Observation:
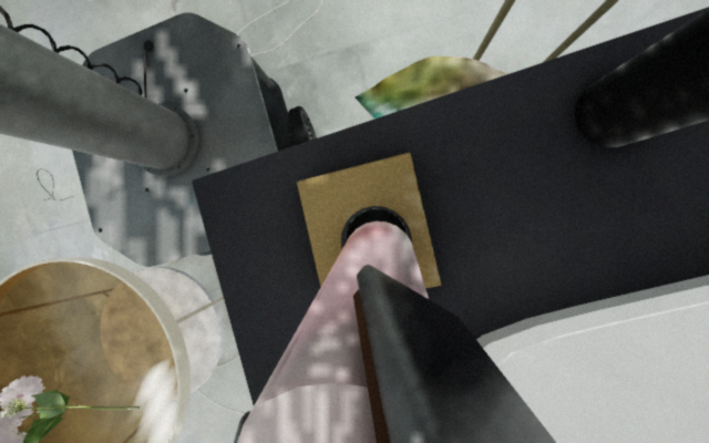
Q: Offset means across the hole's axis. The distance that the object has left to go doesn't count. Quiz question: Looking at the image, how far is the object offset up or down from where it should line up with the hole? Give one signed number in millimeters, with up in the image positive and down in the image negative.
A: -7 mm

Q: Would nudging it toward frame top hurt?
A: No

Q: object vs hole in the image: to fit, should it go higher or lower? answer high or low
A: high

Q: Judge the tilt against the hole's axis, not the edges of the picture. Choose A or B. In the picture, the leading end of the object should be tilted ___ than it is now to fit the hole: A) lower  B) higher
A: A

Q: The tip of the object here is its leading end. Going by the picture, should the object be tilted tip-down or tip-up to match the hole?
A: tip-down

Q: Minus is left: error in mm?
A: 2 mm

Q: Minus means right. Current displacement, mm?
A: -2 mm

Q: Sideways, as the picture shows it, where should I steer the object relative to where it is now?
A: Further left
